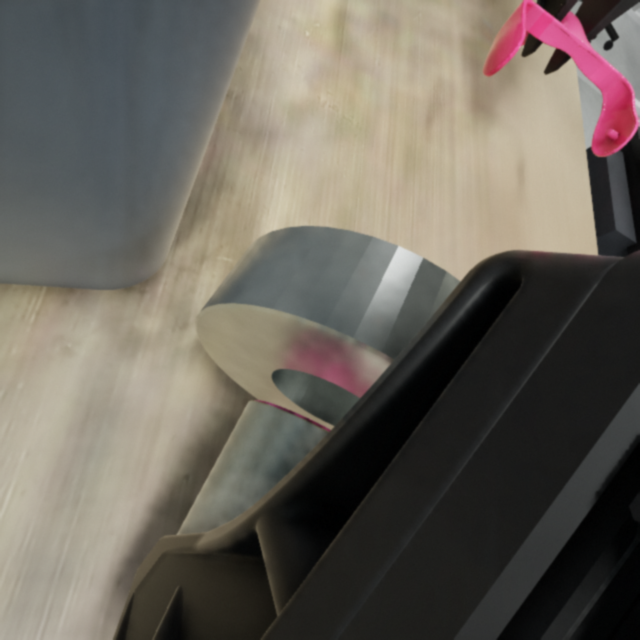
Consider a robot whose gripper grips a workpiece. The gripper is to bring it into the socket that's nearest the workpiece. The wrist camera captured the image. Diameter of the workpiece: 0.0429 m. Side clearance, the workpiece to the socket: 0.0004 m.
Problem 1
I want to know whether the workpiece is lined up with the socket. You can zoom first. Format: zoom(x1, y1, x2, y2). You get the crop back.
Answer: zoom(200, 300, 450, 550)
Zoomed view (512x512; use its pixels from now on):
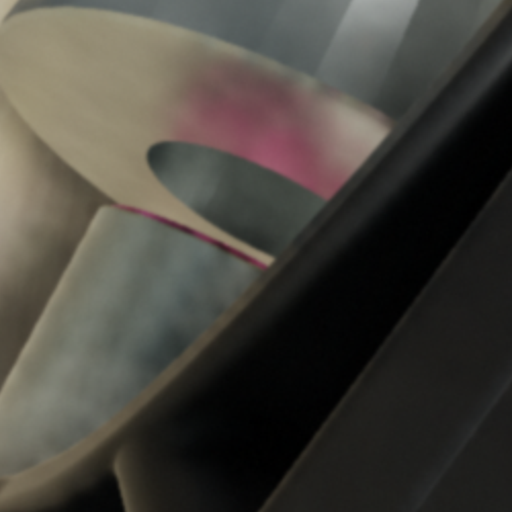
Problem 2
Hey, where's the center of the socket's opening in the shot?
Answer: (263, 216)
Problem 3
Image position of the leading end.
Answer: (221, 263)
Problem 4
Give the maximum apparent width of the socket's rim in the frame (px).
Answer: 272
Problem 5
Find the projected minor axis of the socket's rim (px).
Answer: 77
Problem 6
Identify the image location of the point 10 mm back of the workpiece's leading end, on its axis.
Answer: (194, 323)
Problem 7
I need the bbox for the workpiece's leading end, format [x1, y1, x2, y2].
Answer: [102, 200, 347, 323]
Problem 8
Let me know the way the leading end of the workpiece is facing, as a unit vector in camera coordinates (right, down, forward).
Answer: [0.42, -0.82, 0.38]
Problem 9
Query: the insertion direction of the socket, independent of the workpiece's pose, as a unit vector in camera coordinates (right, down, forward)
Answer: [0.43, -0.78, 0.45]
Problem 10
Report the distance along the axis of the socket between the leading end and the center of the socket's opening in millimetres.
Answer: 9.5 mm
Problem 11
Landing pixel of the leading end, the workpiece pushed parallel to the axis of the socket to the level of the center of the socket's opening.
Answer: (247, 211)
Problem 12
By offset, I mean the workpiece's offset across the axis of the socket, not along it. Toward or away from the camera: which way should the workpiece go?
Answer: Toward the camera
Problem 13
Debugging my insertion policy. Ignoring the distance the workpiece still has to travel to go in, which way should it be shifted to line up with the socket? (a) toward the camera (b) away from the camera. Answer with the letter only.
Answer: a
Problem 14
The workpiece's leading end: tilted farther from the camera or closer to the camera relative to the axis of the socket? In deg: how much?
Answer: 5 degrees closer
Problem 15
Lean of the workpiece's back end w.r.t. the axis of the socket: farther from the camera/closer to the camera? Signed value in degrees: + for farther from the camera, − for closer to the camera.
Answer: 5
